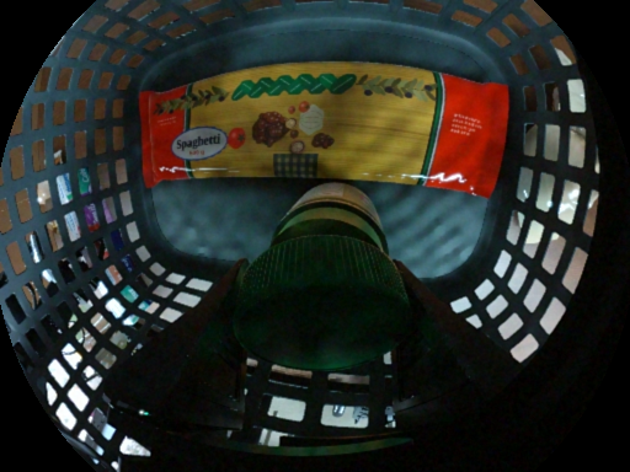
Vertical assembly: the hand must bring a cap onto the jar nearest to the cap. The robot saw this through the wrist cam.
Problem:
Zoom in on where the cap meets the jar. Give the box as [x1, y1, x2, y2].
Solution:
[150, 180, 430, 460]
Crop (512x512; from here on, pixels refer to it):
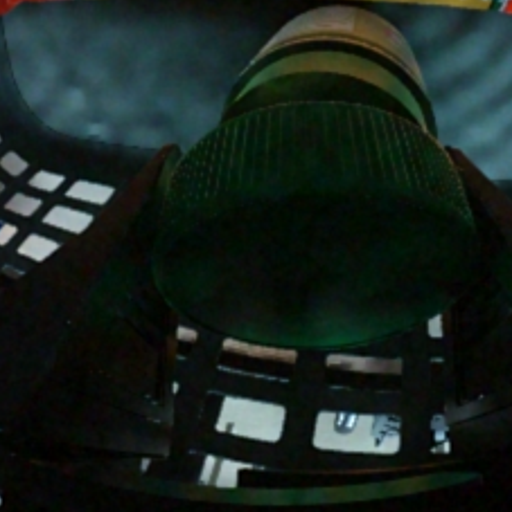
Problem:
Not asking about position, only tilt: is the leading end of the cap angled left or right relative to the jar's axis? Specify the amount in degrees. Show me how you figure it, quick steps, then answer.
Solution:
Leading end at (314, 220)
20 mm back along its center line: (317, 297)
If it were straight, that would be at (300, 284)
The difference has a component of 20.2 px right
At about 5.15 px/mm, that's 20.2 / 5.15 = 3.9 mm
Its rear end leans asin(3.9 / 20) = 11° that way, so its leading end points left
Final answer: 11 degrees left
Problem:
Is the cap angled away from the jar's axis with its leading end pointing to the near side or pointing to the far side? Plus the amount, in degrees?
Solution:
11 degrees to the near side
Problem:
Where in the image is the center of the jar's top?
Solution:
(319, 181)
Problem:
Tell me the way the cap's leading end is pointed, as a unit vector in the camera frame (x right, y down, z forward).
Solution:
[-0.02, -0.57, 0.82]
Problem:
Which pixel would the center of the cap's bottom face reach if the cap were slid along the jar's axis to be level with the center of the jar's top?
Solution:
(321, 183)
